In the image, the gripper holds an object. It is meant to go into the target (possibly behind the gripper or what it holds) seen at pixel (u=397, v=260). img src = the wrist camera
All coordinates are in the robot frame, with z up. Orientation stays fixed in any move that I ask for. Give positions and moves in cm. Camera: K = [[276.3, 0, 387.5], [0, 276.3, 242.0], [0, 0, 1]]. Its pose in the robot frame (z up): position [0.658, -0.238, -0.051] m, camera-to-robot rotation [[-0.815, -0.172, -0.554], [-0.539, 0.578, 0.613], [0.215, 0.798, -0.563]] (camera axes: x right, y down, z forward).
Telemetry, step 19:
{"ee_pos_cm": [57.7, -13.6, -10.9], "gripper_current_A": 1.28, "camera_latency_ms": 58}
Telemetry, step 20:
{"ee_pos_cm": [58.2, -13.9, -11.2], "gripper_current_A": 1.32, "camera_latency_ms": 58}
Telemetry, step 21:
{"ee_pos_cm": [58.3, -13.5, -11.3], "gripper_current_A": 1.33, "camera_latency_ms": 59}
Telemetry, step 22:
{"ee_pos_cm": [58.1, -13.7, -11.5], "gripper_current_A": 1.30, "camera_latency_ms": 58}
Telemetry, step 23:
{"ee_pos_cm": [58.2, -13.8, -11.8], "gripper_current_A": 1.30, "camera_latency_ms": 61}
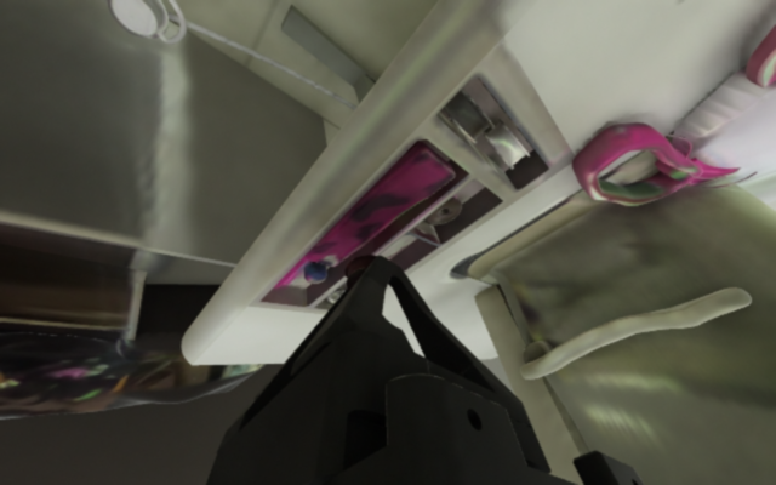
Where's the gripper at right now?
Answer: [58.2, -13.8, -11.8]
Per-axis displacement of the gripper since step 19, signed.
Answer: [0.5, -0.2, -0.9]
